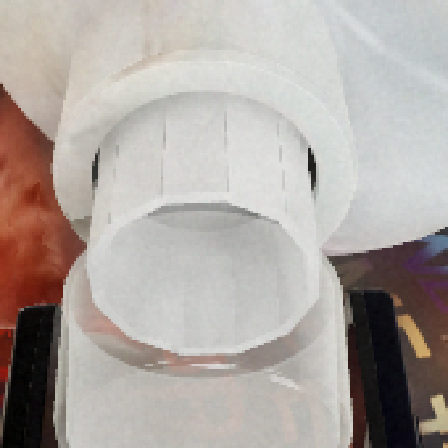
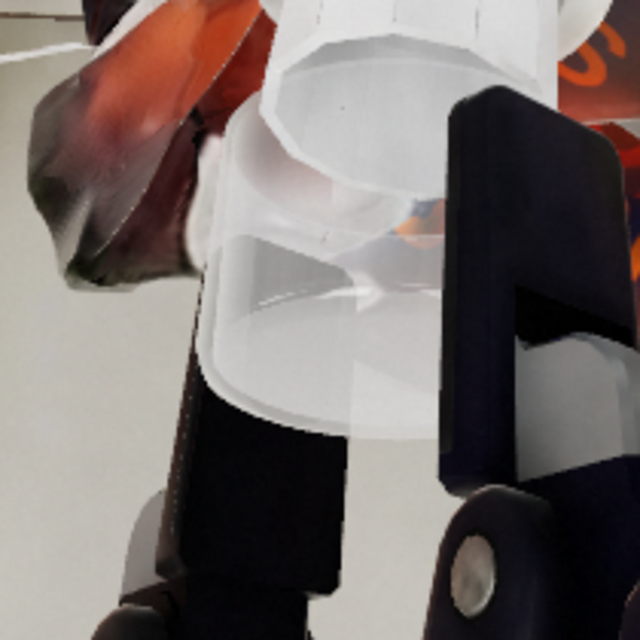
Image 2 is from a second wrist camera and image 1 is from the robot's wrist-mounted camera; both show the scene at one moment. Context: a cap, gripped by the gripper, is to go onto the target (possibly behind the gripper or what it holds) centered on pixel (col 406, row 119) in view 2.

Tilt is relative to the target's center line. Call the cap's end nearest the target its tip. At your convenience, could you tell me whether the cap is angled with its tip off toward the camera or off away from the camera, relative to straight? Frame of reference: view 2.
Toward
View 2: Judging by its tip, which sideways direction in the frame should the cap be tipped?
Right
